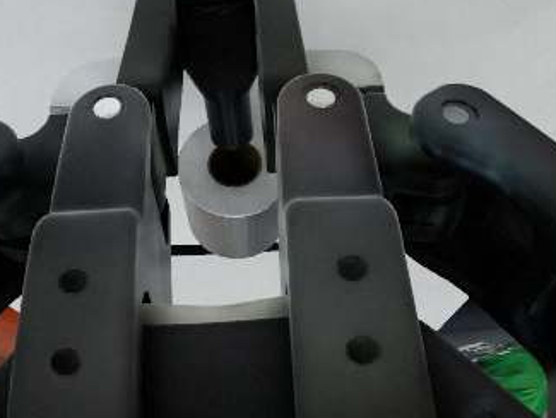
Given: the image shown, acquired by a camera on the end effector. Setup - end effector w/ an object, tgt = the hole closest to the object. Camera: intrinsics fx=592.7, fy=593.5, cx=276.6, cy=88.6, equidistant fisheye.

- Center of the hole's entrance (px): (234, 163)
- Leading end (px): (232, 134)
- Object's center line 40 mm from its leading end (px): (217, 9)
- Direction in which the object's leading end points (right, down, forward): [0.02, 0.68, 0.73]
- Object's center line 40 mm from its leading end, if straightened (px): (227, 25)
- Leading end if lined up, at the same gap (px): (233, 143)
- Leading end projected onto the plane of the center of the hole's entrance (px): (232, 155)
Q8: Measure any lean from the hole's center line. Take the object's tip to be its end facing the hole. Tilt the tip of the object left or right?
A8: Left
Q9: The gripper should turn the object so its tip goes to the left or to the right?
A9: So the tip goes to the left.
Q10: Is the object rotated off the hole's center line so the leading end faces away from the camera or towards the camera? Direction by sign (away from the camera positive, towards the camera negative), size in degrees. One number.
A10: -7
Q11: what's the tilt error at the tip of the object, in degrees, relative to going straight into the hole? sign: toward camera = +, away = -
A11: +7°
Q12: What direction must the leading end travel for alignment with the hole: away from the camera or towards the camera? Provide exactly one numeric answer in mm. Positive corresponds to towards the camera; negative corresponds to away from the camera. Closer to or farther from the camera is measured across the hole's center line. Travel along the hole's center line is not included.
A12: 2.5
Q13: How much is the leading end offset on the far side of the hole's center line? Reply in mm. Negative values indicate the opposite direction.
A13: 2.5
